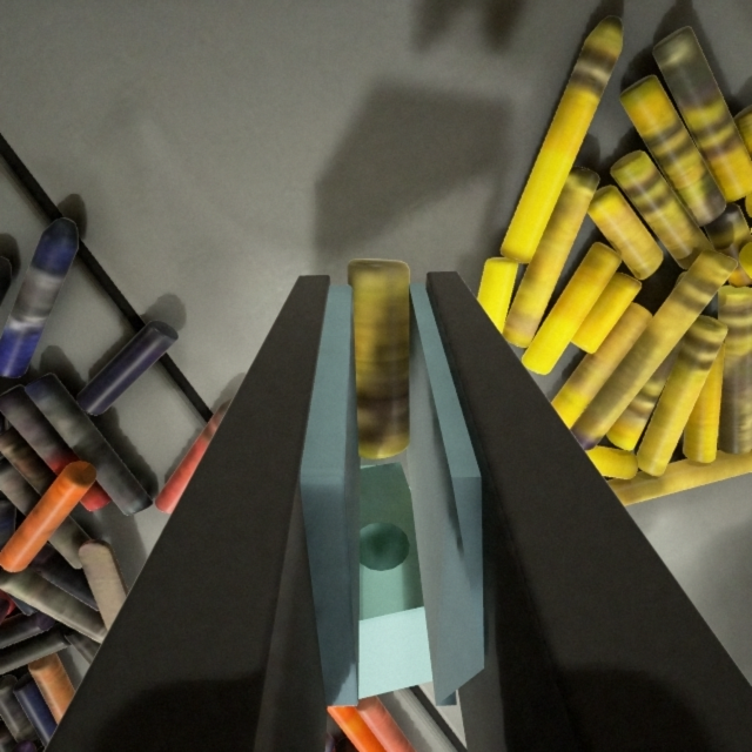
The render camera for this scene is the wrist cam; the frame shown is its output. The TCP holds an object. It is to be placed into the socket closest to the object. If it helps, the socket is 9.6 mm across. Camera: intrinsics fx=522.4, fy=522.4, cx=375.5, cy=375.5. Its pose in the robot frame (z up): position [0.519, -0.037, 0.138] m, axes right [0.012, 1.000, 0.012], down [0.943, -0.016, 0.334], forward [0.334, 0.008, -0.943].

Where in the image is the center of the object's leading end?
[382, 453]
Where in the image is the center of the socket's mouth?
[381, 545]
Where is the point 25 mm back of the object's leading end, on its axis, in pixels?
[379, 277]
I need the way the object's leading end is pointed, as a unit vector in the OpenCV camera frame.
[0.02, 0.96, 0.27]
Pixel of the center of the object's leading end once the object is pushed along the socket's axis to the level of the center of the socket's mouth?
[382, 546]
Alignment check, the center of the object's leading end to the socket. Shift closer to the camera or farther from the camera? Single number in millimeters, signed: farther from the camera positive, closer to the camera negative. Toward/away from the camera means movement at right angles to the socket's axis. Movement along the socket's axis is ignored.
0.2
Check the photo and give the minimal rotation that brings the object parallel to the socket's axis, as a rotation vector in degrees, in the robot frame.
[0, 21, 0]
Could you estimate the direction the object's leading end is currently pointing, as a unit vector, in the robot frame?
[1.00, 0.00, 0.06]
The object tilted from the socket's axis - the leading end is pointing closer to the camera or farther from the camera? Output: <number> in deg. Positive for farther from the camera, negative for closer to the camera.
-21.5
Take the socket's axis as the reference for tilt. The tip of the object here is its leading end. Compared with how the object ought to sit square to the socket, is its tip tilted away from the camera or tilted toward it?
Toward it
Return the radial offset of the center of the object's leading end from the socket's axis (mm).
0.3 mm
